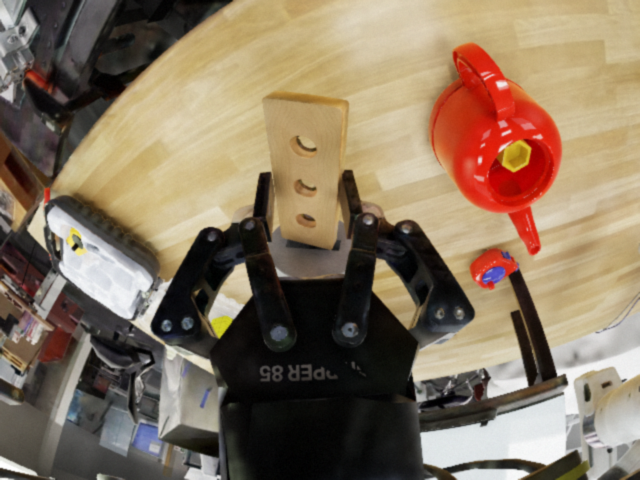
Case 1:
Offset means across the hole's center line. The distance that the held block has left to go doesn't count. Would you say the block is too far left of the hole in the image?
Yes

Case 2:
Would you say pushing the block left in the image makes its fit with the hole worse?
Yes

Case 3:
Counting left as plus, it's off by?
3 mm

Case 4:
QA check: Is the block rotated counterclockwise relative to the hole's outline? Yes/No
No

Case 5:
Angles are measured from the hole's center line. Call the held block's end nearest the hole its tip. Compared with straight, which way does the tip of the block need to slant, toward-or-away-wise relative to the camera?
Toward the camera

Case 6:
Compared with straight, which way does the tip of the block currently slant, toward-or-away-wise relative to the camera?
Away from the camera

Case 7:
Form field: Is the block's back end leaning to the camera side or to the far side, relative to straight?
The back end leans 8° to the camera side.
